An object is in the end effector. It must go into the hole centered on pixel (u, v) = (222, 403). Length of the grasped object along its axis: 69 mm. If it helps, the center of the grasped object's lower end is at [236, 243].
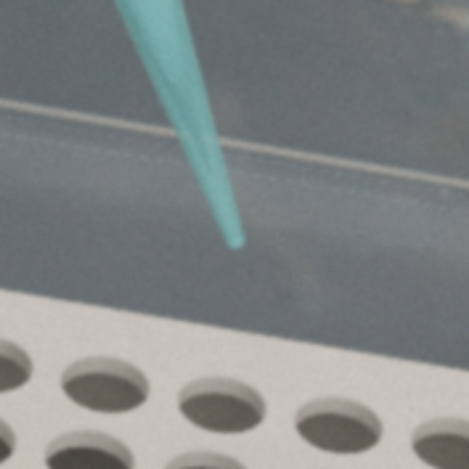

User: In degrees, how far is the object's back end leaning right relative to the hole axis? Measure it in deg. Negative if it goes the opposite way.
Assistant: -24.4

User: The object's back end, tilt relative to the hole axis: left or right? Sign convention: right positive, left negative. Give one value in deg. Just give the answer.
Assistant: -24.4
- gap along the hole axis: 13.4 mm
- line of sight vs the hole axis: 51.0 degrees
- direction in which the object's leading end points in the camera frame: [0.27, 0.79, 0.54]

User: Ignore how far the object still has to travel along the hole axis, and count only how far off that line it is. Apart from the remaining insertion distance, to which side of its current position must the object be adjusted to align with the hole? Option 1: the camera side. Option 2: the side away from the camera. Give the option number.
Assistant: 1

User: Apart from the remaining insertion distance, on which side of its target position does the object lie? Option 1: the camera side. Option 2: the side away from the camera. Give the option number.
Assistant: 2
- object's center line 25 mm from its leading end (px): [153, 15]
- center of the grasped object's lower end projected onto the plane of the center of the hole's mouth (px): [216, 360]
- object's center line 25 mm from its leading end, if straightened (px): [274, 15]
